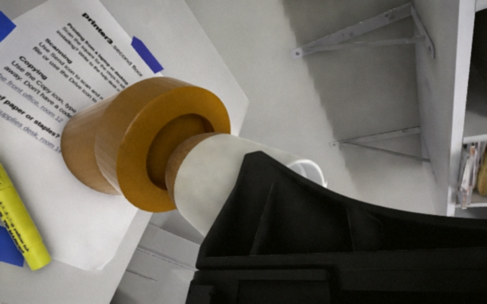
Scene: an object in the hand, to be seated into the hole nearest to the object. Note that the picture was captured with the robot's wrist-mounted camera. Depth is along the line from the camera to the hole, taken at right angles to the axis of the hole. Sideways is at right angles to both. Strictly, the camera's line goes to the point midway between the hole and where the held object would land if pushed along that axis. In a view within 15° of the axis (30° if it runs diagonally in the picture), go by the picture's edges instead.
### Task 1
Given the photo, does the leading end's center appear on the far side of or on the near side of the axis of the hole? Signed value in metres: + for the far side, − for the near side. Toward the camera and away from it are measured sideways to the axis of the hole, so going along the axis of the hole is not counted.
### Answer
+0.0105

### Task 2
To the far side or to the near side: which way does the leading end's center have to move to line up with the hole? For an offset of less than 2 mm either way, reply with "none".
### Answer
near side

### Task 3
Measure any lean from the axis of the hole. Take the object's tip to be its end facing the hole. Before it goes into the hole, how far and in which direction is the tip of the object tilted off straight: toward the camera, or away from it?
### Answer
12° away from the camera

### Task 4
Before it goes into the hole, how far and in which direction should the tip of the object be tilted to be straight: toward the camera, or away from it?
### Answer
12° toward the camera

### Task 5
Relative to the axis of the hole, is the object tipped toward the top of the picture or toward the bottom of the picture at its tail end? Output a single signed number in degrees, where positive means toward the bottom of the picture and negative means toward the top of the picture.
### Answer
-1

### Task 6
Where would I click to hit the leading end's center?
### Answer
(199, 169)

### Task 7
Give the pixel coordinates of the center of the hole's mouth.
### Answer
(185, 153)

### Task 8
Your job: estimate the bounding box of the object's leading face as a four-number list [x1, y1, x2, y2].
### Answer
[164, 133, 228, 203]

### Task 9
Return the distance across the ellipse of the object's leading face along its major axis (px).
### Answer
75

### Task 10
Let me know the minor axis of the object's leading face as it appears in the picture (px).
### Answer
59

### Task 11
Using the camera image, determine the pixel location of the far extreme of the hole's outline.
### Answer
(207, 167)

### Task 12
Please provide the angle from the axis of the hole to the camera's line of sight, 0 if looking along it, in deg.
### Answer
45

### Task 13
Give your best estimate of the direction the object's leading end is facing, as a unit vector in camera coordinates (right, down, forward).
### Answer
[-0.65, -0.27, 0.71]

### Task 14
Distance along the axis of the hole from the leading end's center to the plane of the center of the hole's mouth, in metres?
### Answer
0.0191 m

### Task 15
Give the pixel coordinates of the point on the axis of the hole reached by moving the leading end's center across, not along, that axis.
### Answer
(197, 160)

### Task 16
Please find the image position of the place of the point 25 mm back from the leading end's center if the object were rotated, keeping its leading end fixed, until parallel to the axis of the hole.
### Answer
(216, 180)
